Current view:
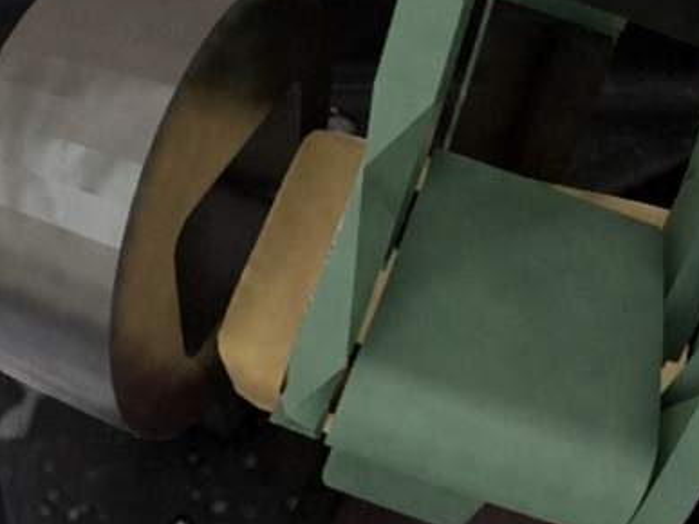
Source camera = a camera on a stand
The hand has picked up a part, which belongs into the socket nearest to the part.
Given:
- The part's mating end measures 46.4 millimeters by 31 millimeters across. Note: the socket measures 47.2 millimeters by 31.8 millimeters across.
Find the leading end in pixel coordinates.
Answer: [266, 263]

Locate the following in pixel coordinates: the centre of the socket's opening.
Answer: [246, 215]

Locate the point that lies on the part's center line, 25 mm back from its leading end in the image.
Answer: [402, 302]

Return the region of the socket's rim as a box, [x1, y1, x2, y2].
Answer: [171, 68, 302, 372]

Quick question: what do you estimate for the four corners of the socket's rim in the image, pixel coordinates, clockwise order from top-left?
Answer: [302, 68], [297, 201], [185, 372], [171, 236]

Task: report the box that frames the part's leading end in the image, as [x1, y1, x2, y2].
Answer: [207, 124, 310, 395]

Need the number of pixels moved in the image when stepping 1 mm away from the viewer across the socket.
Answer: 1.9

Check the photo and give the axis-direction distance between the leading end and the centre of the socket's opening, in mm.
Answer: 3.9

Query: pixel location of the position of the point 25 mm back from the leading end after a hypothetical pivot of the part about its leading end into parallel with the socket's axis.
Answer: [400, 307]

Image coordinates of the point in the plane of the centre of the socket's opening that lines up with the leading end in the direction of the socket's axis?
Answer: [246, 256]

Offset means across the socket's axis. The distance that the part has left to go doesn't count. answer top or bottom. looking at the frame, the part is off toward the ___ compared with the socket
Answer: bottom

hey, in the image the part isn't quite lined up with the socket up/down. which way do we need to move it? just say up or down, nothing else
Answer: up

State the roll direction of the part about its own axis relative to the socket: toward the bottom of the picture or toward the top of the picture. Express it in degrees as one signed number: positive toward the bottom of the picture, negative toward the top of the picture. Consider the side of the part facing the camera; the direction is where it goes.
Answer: 17

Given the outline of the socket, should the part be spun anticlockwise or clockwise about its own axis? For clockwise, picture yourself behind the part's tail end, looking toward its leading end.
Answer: Clockwise

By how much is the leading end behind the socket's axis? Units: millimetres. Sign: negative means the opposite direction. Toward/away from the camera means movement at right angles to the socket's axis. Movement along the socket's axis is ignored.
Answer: 7.3

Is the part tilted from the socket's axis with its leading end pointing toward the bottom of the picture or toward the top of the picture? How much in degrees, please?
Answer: 2° down

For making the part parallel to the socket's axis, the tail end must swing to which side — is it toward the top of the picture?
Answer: No

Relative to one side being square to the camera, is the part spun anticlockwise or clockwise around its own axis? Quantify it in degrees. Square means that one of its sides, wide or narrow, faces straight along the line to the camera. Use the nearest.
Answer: 24° clockwise

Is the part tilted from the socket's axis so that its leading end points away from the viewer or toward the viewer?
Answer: Toward
